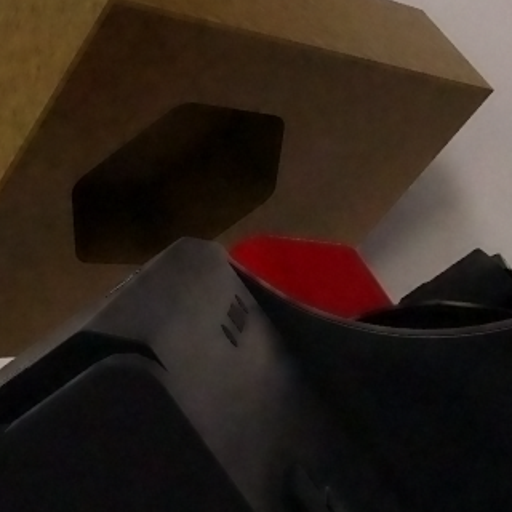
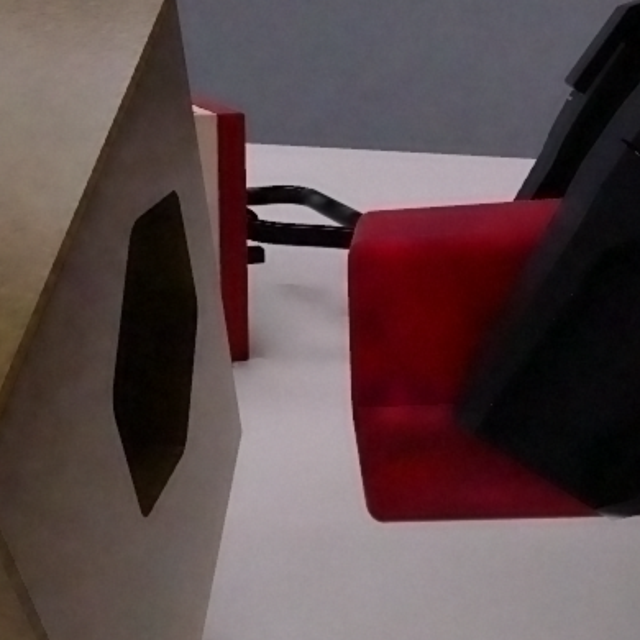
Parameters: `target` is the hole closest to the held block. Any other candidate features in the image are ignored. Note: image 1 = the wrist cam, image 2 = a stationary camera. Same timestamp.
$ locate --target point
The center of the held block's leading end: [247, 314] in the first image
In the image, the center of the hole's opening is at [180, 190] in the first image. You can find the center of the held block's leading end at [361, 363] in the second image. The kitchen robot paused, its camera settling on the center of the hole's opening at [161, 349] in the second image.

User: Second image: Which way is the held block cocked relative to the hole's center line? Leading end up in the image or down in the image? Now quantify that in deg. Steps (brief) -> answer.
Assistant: Leading end at [361, 363]
10 mm back along its center line: [435, 359]
If it were straight, that would be at [435, 366]
The difference has a component of 6.5 px up in the image
At about 7.38 px/mm, that's 6.5 / 7.38 = 0.9 mm
Its back end leans asin(0.9 / 10) = 5° that way, so its leading end points down in the image
Answer: Down, 5°

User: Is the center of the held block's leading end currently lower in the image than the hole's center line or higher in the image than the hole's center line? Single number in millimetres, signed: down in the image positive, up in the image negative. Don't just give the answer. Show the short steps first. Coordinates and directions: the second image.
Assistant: Leading end at [361, 363], hole at [161, 349]
Gap along the axis ≈ 28.1 mm
Pushed straight in, it lands at [160, 354]
Its miss has a component of 5.8 px down in the image
Scale that way ≈ 7.14 px/mm
Offset = 5.8 / 7.14 = 0.8 mm
Answer: 0.8

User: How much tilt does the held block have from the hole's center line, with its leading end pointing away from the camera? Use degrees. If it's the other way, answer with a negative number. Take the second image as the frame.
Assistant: 1
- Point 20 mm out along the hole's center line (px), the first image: [227, 273]
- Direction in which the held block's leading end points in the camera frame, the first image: [-0.39, -0.64, 0.66]
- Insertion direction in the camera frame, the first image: [-0.42, -0.69, 0.59]
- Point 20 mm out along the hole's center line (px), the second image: [302, 354]
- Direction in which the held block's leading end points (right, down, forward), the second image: [-0.99, 0.05, 0.13]
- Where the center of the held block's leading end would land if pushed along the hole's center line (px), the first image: [179, 194]
